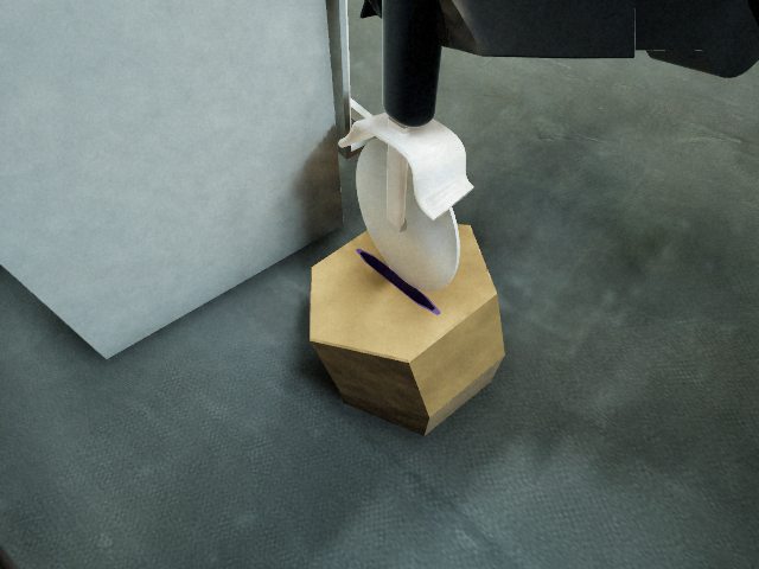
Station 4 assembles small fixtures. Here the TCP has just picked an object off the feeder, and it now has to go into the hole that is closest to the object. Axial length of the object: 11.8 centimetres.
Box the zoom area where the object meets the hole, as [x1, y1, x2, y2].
[90, 0, 540, 450]
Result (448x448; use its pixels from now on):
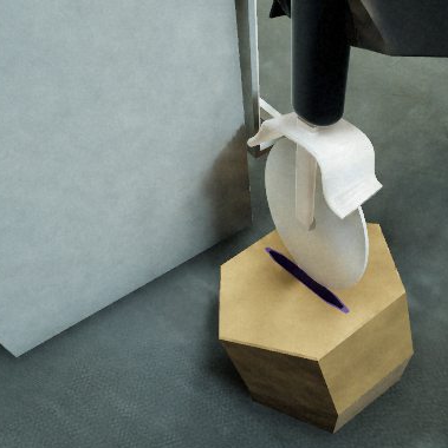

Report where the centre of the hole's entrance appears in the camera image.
[302, 276]

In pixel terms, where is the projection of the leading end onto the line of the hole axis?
[301, 272]

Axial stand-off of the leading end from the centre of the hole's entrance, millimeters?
1.7 mm

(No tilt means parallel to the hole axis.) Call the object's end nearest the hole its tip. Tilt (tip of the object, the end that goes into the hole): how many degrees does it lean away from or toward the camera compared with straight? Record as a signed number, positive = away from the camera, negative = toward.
4°

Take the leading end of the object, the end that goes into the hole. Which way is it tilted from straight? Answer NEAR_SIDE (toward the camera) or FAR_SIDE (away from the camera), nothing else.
FAR_SIDE

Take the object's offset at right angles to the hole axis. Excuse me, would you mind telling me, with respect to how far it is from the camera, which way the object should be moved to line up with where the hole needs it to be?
Farther from the camera

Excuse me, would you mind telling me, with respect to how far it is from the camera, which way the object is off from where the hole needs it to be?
Too near the camera

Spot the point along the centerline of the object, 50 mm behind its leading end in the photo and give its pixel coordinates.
[316, 110]

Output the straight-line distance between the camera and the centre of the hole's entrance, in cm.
13.9 cm

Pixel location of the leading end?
[308, 274]

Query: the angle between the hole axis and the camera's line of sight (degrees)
47°

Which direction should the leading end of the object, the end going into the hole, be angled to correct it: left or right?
right
